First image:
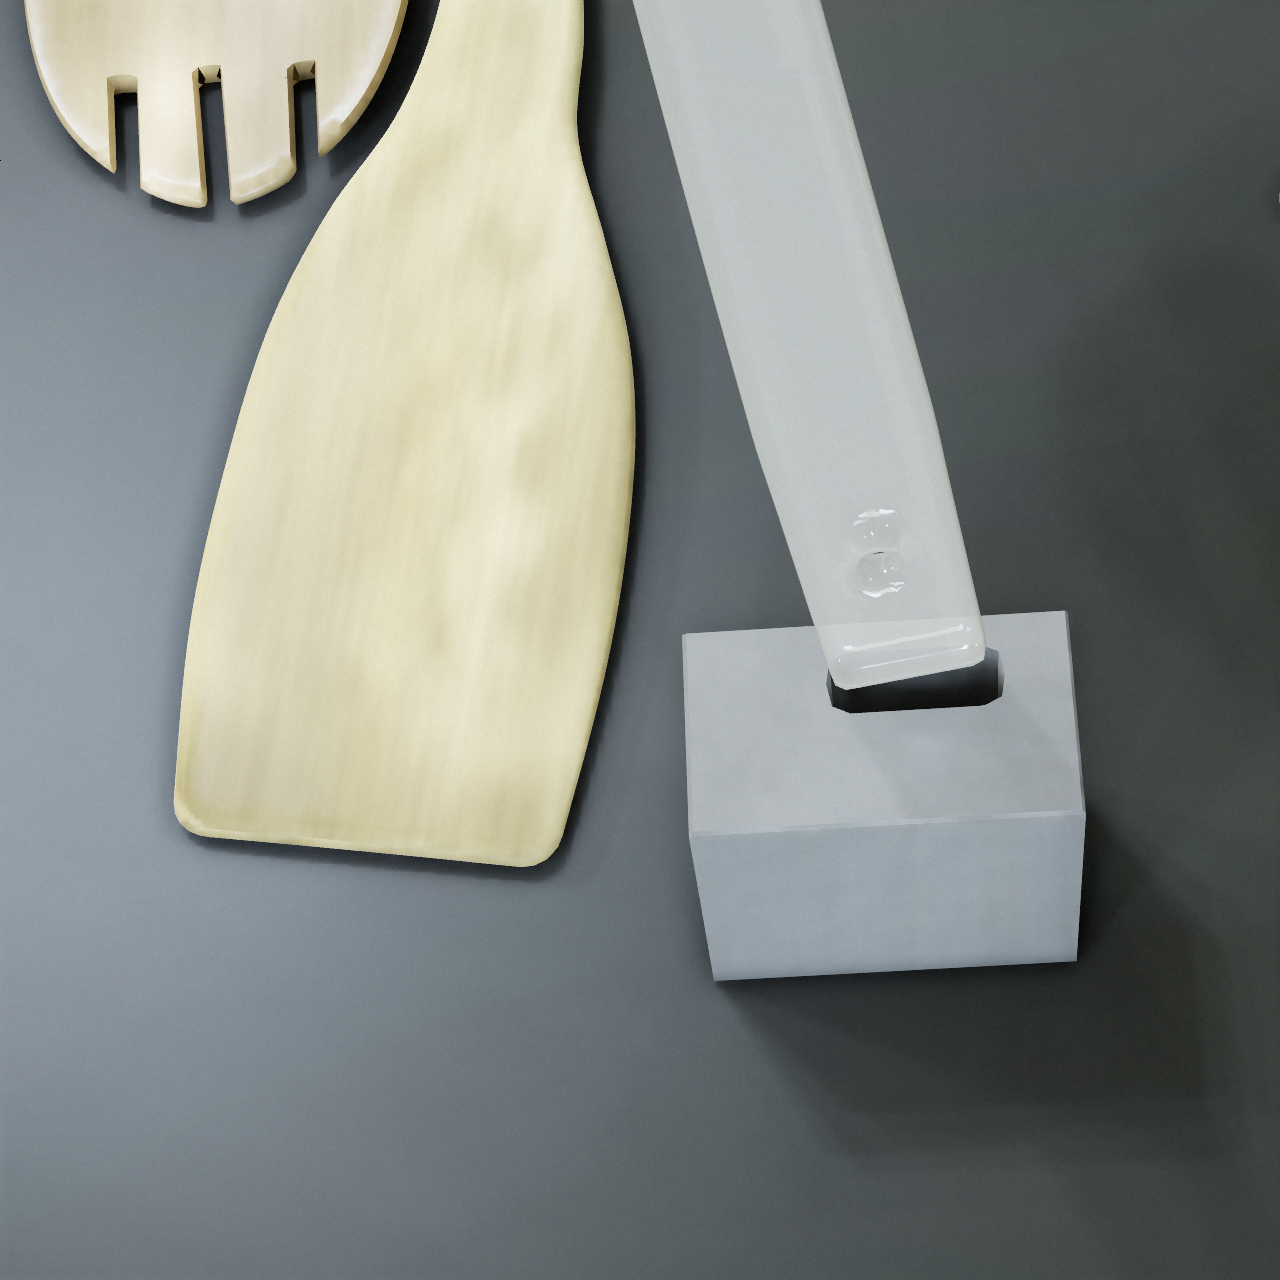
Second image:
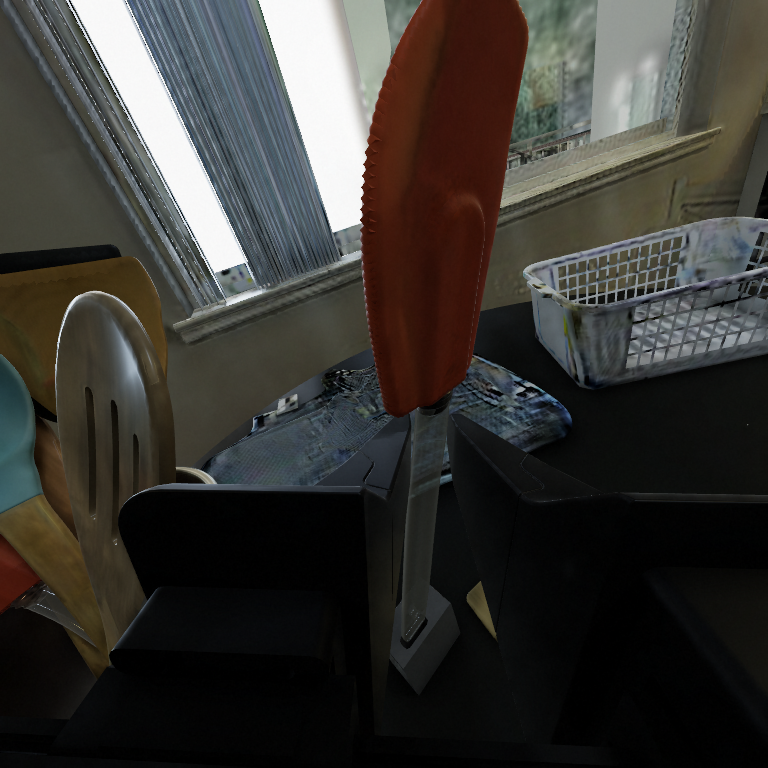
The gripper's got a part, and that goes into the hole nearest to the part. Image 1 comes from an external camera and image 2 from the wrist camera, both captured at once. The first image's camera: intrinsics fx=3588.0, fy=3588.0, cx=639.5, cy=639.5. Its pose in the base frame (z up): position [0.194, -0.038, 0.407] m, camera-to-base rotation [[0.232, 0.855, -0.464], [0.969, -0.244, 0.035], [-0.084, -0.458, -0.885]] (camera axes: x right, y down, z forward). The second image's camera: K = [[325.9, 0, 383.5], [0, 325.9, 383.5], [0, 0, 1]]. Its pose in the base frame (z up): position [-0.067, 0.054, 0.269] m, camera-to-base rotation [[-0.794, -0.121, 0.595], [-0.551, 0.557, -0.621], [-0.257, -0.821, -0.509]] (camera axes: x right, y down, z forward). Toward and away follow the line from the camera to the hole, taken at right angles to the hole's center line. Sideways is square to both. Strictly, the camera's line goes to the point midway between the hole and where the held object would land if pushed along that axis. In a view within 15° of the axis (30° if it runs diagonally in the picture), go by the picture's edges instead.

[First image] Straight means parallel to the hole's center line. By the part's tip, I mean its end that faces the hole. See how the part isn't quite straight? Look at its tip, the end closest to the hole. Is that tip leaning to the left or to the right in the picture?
Right
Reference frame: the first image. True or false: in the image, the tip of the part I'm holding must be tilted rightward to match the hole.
False
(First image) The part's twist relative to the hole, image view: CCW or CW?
CCW
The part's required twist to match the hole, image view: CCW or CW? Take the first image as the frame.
CW
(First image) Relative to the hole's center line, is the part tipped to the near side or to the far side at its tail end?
far side
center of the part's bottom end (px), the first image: [910, 664]
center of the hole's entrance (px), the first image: [915, 679]
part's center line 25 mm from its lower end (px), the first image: [869, 523]
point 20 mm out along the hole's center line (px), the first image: [912, 596]
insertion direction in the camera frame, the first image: [0.08, 0.46, 0.88]
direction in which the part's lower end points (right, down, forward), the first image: [0.23, 0.61, 0.76]
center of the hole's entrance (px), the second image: [414, 630]
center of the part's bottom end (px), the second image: [413, 627]
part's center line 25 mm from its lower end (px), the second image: [414, 608]
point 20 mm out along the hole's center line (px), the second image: [406, 615]
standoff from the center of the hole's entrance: 4 mm
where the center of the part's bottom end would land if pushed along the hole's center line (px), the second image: [414, 630]
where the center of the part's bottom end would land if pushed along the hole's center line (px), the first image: [911, 678]
